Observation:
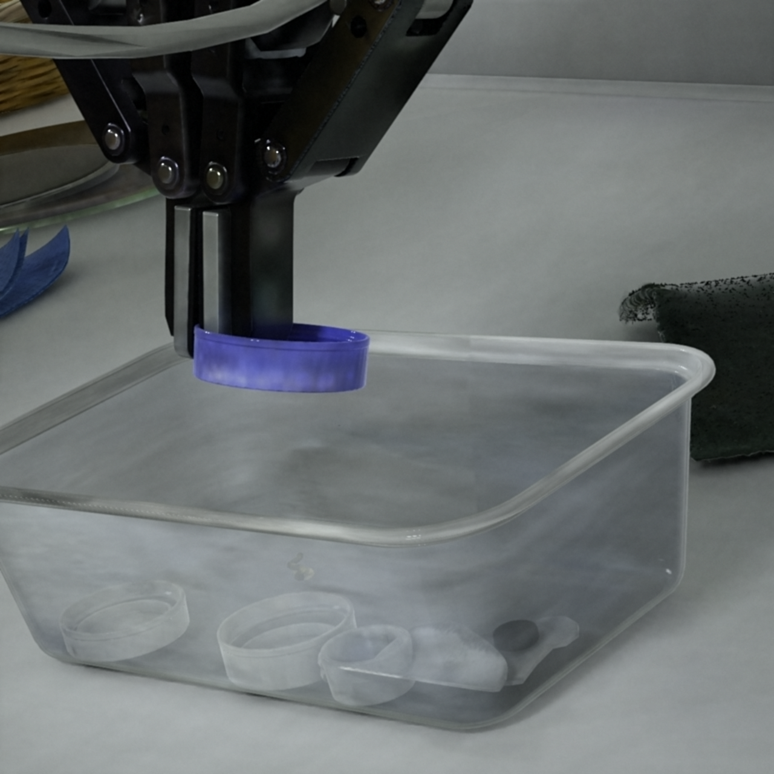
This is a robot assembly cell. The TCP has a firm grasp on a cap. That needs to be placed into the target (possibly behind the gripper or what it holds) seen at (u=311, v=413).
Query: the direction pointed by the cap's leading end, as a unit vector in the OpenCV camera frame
[-0.07, 0.99, 0.13]
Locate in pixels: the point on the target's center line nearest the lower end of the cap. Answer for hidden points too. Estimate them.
[302, 371]
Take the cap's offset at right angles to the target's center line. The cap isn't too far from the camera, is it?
No, it isn't.
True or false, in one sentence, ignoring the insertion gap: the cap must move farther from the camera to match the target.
True, it must move farther from the camera.
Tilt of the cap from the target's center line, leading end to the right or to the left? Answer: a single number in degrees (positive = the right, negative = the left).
-15
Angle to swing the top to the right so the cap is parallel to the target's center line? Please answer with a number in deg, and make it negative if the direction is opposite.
-15
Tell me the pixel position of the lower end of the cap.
[279, 380]
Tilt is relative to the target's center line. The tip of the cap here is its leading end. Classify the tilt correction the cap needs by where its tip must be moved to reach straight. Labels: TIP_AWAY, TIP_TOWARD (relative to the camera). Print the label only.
TIP_AWAY
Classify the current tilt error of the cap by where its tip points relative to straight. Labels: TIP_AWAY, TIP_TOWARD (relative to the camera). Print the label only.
TIP_TOWARD
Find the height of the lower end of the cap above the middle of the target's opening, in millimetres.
10
